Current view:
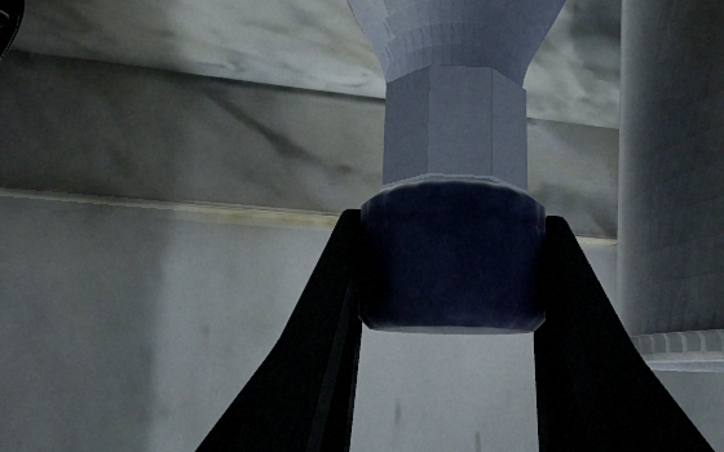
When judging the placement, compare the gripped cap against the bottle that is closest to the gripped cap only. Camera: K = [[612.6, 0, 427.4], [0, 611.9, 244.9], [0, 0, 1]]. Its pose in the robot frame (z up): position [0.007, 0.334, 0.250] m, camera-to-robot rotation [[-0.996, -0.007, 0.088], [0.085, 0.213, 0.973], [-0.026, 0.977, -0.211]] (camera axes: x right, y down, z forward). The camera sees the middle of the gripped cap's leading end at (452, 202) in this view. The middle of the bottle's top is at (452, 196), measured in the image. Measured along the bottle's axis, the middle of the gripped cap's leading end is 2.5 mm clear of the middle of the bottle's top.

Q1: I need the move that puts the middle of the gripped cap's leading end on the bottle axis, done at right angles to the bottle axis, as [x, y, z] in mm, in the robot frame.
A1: [0.3, 4.3, 0.0]
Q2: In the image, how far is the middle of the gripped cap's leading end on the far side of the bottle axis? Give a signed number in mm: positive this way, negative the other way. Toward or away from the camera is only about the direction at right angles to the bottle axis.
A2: -4.3
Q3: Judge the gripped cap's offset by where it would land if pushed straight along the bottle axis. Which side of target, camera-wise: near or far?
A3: Near.
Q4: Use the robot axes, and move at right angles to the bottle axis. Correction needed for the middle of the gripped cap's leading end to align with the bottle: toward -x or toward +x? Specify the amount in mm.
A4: 0.3 mm +x
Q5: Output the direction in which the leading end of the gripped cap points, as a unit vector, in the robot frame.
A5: [0.00, -0.02, -1.00]
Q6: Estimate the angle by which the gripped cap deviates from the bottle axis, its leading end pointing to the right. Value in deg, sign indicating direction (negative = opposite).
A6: 0
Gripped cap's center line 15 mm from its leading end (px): (451, 281)
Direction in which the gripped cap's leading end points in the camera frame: [0.02, -0.98, 0.19]
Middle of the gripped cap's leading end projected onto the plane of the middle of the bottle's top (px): (452, 190)
